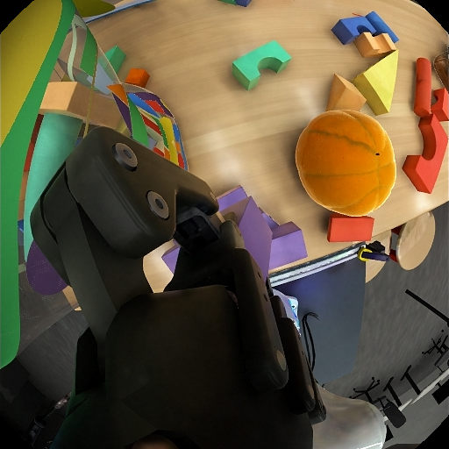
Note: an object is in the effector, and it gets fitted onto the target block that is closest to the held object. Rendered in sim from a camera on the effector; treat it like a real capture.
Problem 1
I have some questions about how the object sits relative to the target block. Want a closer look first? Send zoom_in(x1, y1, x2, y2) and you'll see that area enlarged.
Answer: zoom_in(150, 130, 300, 280)
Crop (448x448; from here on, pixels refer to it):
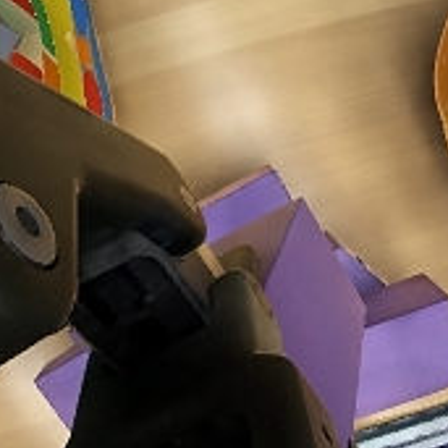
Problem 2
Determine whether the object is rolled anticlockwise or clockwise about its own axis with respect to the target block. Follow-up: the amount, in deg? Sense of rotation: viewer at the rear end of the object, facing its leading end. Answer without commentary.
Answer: Anticlockwise, 2°
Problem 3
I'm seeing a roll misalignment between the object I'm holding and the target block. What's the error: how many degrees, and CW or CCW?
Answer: 2° CCW
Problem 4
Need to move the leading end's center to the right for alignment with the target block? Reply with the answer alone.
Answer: No
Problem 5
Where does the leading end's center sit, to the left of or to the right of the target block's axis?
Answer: Right
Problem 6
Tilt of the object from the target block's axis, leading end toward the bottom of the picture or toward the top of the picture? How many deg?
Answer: Up, 11°
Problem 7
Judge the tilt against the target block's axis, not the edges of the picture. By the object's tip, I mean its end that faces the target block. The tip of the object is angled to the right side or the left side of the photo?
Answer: It is angled to the right side.
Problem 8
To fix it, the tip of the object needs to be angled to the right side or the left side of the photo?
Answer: It needs to be angled to the left side.
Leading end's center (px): (221, 305)
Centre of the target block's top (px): (217, 250)
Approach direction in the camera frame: [0.01, -0.26, 0.97]
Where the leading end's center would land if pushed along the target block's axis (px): (223, 248)
